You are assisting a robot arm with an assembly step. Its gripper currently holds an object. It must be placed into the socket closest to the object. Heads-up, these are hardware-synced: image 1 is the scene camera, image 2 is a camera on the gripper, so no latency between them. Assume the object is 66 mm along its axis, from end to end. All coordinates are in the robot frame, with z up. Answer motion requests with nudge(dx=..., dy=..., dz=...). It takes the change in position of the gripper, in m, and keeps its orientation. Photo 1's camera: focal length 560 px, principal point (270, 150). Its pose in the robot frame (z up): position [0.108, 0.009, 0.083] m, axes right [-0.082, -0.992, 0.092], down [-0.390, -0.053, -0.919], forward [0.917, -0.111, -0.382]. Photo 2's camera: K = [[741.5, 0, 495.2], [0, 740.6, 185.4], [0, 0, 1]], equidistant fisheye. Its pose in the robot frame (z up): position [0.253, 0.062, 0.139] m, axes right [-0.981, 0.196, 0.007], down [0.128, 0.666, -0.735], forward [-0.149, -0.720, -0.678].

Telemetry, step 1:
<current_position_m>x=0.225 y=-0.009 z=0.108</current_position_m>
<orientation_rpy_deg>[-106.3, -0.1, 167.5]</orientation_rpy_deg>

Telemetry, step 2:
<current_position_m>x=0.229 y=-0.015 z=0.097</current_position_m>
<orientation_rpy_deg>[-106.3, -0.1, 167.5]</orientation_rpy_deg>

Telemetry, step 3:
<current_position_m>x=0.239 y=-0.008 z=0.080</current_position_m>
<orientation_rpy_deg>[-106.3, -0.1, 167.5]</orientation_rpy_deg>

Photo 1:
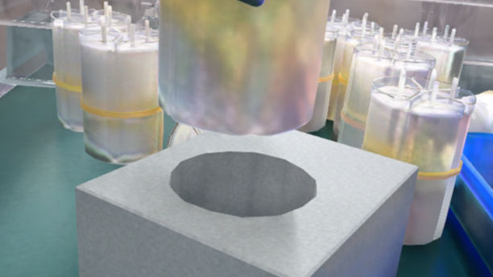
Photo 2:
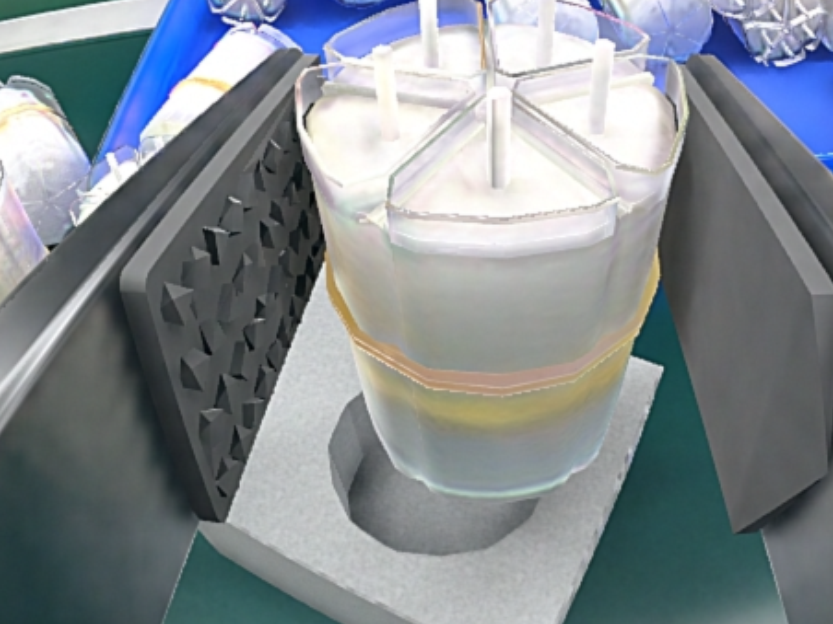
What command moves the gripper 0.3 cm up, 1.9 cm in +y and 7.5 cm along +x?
nudge(dx=0.075, dy=0.019, dz=0.003)

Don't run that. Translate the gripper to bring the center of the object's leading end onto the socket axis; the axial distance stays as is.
nudge(dx=0.009, dy=-0.004, dz=0.000)

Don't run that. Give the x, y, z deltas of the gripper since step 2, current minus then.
x=0.010 y=0.007 z=-0.017
